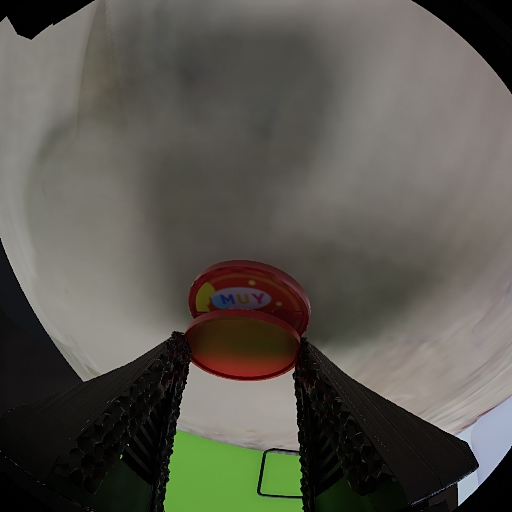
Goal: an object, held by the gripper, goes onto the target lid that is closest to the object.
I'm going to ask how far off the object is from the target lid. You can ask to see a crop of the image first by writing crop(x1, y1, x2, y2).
crop(80, 160, 340, 420)
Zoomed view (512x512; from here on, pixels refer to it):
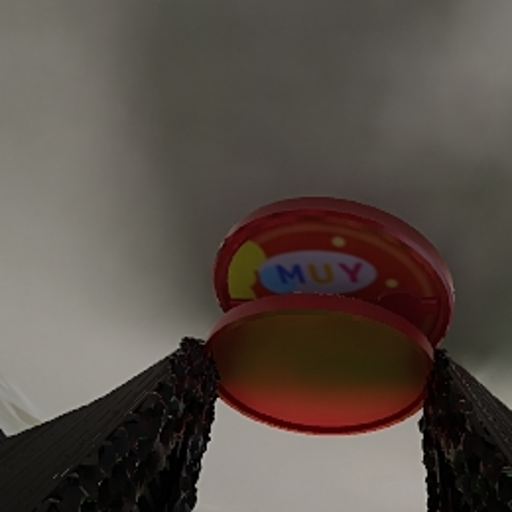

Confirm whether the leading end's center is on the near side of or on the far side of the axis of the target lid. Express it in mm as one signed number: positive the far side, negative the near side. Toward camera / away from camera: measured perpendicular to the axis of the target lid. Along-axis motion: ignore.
13.8

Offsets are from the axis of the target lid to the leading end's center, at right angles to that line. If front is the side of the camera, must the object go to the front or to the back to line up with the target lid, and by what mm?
To the front, 13.8 mm.

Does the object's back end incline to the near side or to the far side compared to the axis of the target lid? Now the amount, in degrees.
near side, 1°
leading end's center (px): (318, 368)
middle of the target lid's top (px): (328, 310)
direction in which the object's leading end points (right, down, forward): [0.04, -0.56, 0.83]
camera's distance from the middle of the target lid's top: 9.6 cm
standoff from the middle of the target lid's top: 5.3 mm
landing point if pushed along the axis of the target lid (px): (323, 349)
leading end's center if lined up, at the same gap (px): (323, 330)
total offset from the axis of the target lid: 13.9 mm
